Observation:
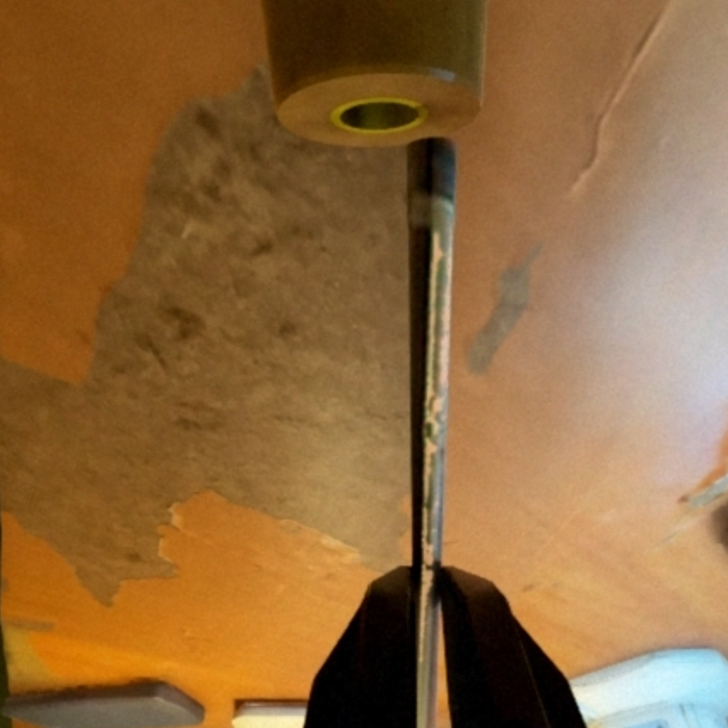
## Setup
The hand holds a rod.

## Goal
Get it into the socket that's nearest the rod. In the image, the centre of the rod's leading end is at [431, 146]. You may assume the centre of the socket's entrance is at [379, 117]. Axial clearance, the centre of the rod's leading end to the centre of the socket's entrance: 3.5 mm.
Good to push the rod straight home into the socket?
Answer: No. Tilt the rod's rear end 2.2° to the far side, pivoting on its leading end. Shift the rod 7.3 mm left and 2.1 mm to the far side. Then push it straight in.
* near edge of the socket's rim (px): [377, 101]
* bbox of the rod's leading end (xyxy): [406, 136, 457, 155]
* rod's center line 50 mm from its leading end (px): [427, 495]
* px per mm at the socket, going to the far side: 2.5
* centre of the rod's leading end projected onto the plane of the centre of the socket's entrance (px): [431, 108]
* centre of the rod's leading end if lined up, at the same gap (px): [380, 153]
